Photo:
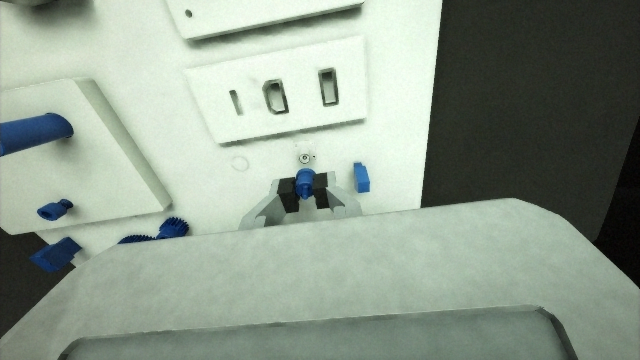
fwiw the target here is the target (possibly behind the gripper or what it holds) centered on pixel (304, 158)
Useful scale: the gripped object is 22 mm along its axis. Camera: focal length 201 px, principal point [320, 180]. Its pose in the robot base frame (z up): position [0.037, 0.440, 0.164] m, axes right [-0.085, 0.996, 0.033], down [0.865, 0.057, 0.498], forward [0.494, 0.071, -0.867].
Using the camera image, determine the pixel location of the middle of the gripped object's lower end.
[306, 176]
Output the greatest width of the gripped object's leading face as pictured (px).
21 px
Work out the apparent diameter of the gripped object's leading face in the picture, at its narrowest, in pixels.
16 px
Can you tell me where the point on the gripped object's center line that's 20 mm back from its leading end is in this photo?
[305, 195]
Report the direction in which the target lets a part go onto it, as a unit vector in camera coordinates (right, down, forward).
[-0.03, -0.50, 0.87]
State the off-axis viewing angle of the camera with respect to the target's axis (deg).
24 degrees
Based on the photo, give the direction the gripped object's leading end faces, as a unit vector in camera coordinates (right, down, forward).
[-0.01, -0.62, 0.78]
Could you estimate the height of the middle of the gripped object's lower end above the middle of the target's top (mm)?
16 mm
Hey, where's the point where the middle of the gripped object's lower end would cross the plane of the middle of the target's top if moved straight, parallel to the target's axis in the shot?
[306, 166]
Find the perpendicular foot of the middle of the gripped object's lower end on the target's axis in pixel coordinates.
[303, 168]
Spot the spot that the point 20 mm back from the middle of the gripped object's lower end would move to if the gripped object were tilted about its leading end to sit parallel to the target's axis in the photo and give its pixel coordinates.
[305, 191]
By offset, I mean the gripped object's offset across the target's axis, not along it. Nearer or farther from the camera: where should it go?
nearer
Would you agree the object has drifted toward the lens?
No
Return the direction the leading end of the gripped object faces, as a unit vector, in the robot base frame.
[-0.15, 0.01, -0.99]
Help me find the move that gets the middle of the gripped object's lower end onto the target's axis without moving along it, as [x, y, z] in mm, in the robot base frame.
[-6.2, -2.1, 0.0]
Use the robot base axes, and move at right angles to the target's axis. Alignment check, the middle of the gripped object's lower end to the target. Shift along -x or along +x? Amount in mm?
-x, 6 mm
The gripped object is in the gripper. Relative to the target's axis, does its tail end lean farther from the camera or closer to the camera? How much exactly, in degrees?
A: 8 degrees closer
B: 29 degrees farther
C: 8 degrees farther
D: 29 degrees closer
C
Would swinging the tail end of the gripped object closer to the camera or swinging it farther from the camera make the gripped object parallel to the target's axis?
closer
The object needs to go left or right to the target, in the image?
Left
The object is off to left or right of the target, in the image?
Right
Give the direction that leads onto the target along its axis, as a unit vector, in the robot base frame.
[0.00, 0.00, -1.00]
